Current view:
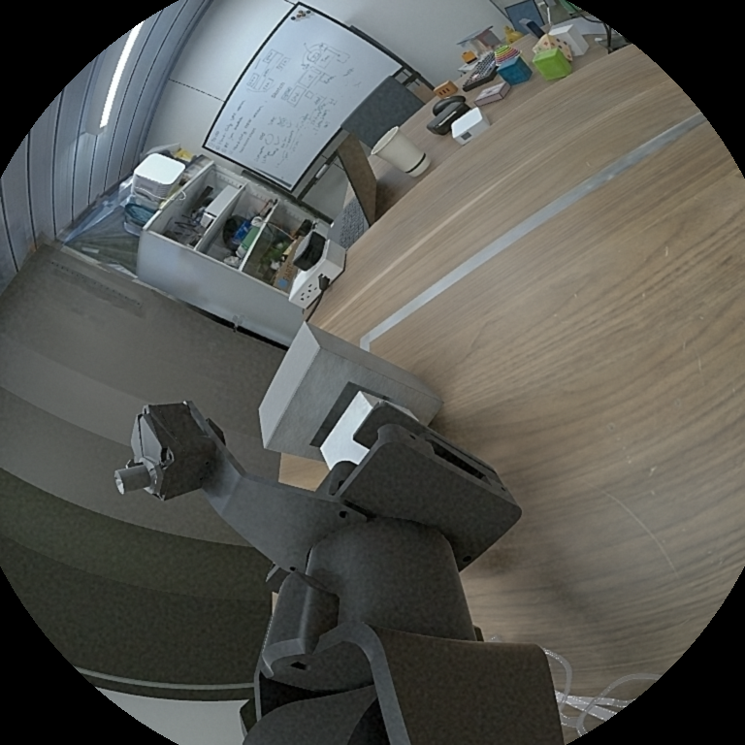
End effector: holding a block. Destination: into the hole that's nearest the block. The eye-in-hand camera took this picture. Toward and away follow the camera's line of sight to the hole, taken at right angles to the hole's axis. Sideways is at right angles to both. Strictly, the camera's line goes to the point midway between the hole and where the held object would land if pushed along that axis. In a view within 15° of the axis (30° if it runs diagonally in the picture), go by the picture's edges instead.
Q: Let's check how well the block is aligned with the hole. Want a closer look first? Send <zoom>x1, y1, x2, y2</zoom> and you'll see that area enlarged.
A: <zoom>280, 270, 490, 480</zoom>
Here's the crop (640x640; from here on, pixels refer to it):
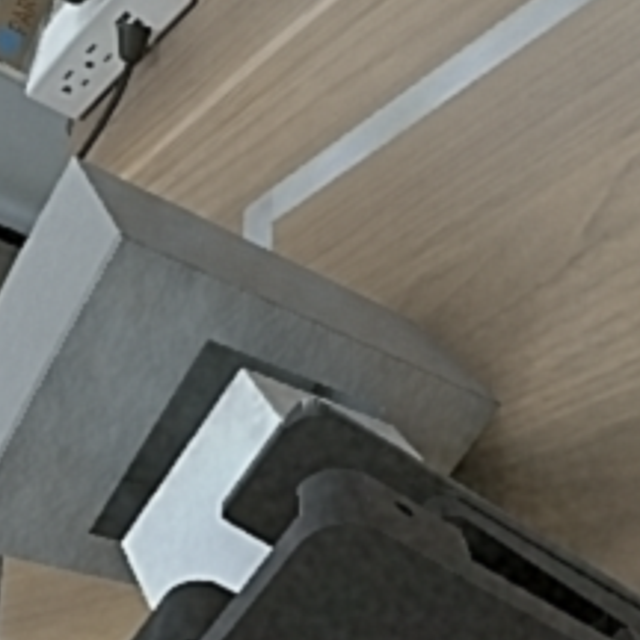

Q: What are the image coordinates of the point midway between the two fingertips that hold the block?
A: [297, 539]

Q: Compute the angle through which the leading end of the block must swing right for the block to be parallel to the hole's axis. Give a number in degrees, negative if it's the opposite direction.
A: 1.5

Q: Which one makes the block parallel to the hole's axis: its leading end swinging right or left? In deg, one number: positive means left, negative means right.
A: -1.5

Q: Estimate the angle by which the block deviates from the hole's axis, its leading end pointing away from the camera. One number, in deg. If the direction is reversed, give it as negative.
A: -3.5

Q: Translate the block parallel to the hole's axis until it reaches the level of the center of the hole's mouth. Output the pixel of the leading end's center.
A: [257, 477]

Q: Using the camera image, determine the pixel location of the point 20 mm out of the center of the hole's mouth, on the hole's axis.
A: [272, 523]

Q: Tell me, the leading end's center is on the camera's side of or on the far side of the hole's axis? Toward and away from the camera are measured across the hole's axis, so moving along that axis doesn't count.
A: Far side

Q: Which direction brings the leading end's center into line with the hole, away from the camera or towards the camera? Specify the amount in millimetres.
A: Towards, 4.7 mm

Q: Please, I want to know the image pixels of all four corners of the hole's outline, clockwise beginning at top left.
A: [207, 338], [385, 408], [266, 574], [87, 533]

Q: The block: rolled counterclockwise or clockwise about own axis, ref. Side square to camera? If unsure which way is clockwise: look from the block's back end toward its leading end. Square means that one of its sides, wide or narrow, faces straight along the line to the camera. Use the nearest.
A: Counterclockwise

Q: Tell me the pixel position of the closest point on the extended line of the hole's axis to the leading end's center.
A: [243, 476]

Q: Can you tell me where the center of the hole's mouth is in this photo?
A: [240, 471]

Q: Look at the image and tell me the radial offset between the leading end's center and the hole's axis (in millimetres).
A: 5.5 mm
